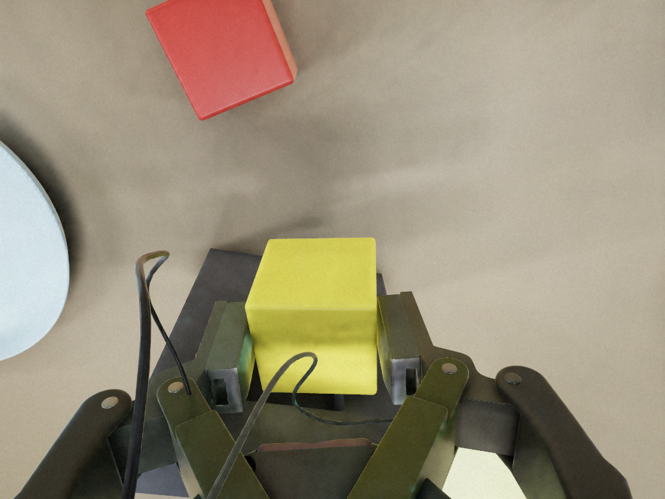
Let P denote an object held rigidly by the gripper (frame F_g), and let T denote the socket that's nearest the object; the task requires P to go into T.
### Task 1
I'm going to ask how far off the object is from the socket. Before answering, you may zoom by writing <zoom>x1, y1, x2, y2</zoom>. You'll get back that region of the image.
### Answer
<zoom>170, 169, 500, 499</zoom>
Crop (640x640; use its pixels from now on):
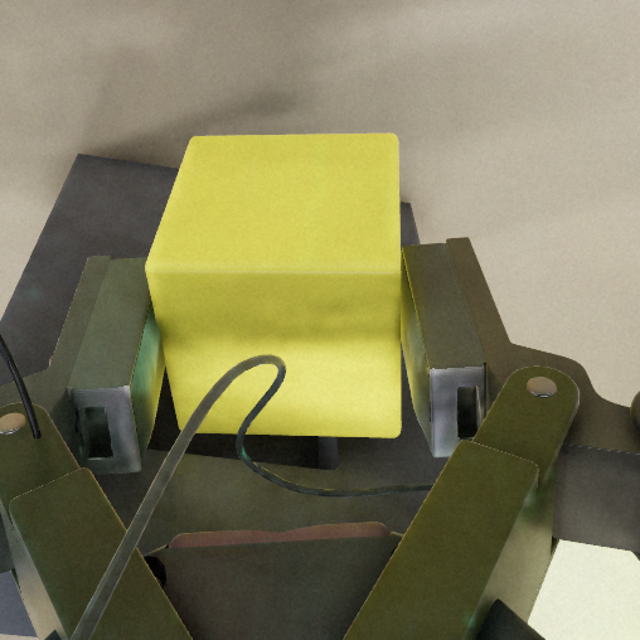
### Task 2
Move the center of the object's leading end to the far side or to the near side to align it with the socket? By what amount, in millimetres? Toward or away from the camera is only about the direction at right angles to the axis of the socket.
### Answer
2.0 mm to the near side
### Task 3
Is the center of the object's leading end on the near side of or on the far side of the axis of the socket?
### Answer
Far side
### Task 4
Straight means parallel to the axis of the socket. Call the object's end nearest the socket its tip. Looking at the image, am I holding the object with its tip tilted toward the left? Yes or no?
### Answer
No
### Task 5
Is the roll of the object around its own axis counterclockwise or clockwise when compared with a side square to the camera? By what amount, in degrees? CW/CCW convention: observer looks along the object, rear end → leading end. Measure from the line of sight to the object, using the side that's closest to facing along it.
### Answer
9.1 deg clockwise
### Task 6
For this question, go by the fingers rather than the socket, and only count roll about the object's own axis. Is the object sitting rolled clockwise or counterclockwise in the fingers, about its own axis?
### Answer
Clockwise
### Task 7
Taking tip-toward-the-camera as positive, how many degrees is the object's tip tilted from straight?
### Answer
-7.6 degrees
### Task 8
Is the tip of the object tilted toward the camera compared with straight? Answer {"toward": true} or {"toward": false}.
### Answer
{"toward": false}
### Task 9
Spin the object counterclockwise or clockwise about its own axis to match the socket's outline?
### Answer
Counterclockwise
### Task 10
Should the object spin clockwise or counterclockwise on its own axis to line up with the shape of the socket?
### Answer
Counterclockwise
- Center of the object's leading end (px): [298, 357]
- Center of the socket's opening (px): [226, 375]
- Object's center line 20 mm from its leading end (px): [292, 295]
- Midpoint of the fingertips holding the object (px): [283, 273]
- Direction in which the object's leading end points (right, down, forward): [0.06, 0.83, 0.55]
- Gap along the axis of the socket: 8.0 mm
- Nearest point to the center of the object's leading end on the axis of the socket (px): [231, 349]
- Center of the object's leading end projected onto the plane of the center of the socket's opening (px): [292, 382]
